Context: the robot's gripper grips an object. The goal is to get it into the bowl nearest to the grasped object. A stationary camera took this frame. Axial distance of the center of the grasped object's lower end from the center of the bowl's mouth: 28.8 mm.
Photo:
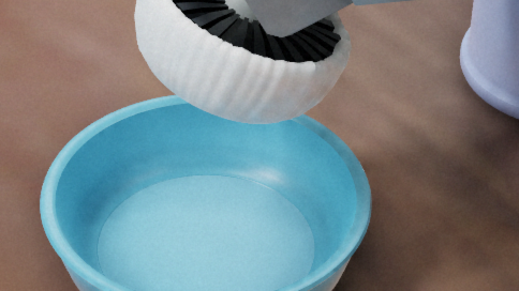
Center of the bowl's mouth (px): (205, 193)
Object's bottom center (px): (219, 77)
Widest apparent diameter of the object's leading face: 168 px
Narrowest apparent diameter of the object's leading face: 79 px
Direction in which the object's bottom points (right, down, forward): [-0.36, 0.80, 0.48]
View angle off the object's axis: 62 degrees
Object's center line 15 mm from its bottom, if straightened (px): (219, 20)
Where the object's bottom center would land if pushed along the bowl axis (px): (219, 180)

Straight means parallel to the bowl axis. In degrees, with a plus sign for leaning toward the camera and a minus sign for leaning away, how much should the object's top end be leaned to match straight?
+7°

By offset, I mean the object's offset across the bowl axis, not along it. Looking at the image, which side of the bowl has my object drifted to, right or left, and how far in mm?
Right, 3.0 mm

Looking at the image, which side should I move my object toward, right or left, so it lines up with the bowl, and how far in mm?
Left, 3.0 mm

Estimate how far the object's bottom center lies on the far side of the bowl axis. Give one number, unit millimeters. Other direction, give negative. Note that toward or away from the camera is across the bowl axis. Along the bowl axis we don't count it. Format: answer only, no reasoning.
4.3

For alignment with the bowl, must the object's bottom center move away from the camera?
No
